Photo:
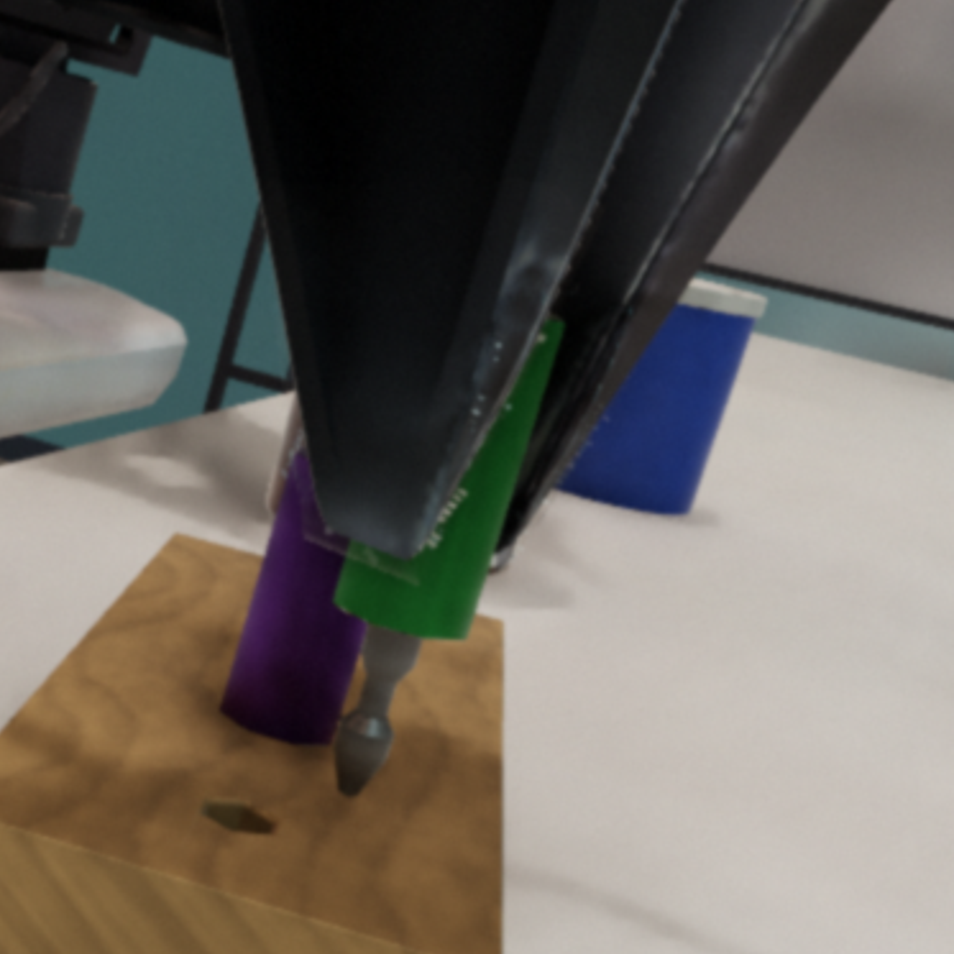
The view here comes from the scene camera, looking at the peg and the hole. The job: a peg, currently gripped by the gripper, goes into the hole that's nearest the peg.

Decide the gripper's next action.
Move the peg 0.008 m left and 0.005 m closer to the camera. Then push it straight in.

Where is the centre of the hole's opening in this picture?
(240, 815)

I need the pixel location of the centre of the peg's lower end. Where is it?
(347, 794)

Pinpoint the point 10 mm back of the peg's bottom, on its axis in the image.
(379, 684)

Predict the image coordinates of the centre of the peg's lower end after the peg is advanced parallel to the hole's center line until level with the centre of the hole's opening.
(339, 821)
